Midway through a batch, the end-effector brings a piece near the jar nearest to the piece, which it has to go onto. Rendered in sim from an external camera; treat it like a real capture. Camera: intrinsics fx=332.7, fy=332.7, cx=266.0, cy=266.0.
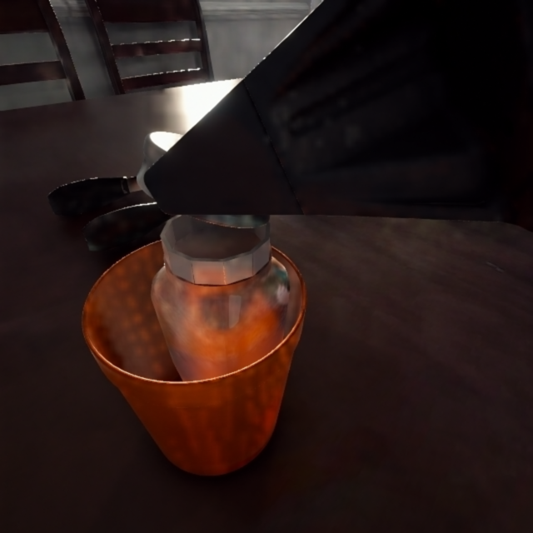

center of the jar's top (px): [216, 229]
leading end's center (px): [206, 197]
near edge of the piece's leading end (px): [212, 224]
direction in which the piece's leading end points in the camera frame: [-0.34, 0.84, 0.43]
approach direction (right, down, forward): [-0.01, 0.79, 0.62]
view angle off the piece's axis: 72 degrees
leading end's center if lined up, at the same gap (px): [214, 200]
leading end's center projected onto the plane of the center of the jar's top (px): [209, 225]
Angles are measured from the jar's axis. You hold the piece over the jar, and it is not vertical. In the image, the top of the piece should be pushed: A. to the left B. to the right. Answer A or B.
A
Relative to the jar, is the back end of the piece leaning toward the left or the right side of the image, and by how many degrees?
Toward the right side, 21 degrees
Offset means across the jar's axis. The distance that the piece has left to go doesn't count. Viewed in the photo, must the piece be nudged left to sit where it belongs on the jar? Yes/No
No
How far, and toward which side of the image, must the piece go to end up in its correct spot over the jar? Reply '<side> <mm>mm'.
right 2mm
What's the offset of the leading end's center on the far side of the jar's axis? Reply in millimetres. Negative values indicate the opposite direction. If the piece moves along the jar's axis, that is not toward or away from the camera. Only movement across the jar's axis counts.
+3
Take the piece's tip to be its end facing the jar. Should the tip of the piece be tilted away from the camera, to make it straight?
Yes
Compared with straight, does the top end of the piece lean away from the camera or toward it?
away
